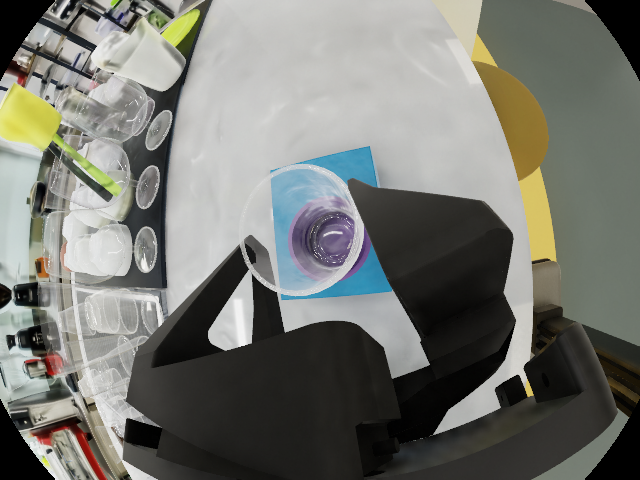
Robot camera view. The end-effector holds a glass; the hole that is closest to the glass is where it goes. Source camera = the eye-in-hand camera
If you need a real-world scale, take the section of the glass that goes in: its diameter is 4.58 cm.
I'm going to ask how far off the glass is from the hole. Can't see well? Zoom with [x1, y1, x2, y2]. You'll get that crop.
[210, 130, 400, 320]
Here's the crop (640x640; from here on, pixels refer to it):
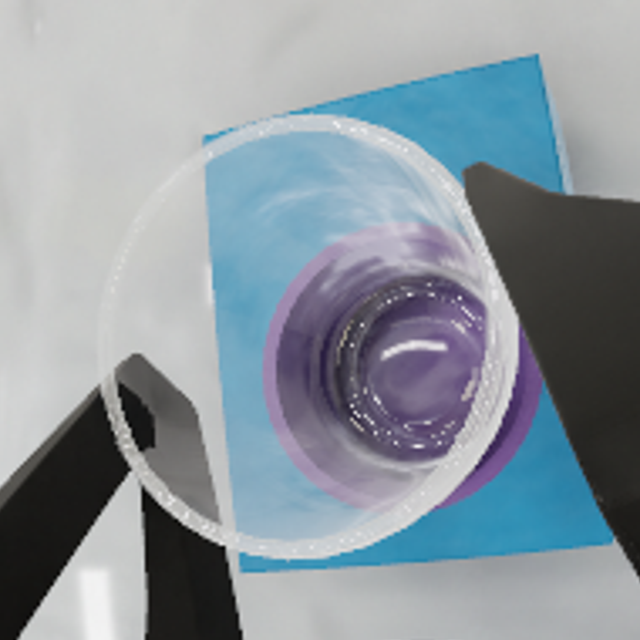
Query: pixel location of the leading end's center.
(417, 369)
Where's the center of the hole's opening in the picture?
(395, 366)
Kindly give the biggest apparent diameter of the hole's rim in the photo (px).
262 px
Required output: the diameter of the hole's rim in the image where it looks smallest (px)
249 px
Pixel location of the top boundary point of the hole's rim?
(428, 239)
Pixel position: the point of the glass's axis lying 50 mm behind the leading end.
(306, 335)
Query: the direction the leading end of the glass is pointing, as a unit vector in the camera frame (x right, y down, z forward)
[0.33, 0.08, 0.94]
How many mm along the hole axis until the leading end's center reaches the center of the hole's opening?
3.0 mm
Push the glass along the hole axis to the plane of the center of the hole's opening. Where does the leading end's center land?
(422, 370)
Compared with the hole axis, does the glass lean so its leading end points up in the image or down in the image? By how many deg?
down, 1°
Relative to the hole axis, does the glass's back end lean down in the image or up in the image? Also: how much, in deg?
up, 1°
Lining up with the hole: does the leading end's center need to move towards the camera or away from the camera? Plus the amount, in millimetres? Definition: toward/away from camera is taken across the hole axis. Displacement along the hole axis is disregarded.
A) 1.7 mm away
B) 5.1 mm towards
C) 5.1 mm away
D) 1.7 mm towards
C
